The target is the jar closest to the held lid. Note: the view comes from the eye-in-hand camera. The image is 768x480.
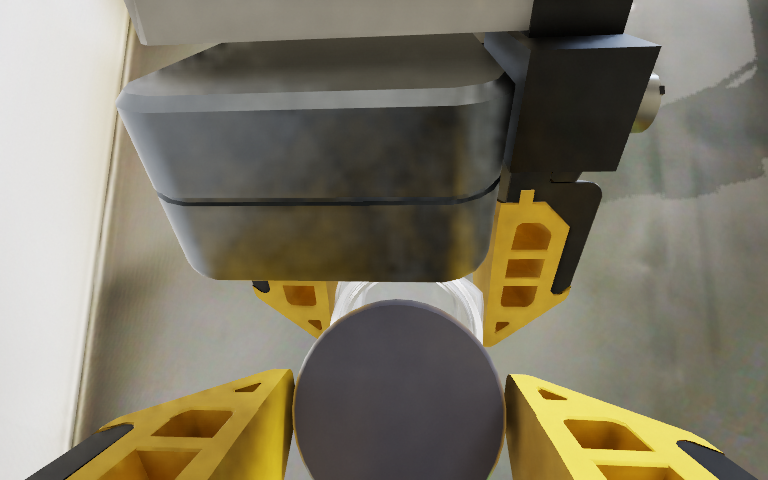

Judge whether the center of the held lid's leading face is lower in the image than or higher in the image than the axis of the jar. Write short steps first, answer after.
Leading end at (398,400), jar at (405,334)
Gap along the axis ≈ 9.7 mm
Pushed straight on, it lands at (399,390)
Its miss has a component of 55.9 px toward the bottom of the picture
Scale that way ≈ 3.71 px/mm
Offset = 55.9 / 3.71 = 15.1 mm
Final answer: Lower

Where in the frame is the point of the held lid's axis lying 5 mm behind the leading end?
(397,405)

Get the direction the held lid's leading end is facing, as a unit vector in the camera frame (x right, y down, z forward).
[0.07, 0.20, 0.98]

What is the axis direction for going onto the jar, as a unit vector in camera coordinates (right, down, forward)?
[0.07, 0.15, 0.99]

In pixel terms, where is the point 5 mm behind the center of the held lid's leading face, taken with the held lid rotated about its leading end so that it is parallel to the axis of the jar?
(397,406)

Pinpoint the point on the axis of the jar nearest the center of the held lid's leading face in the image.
(404,338)
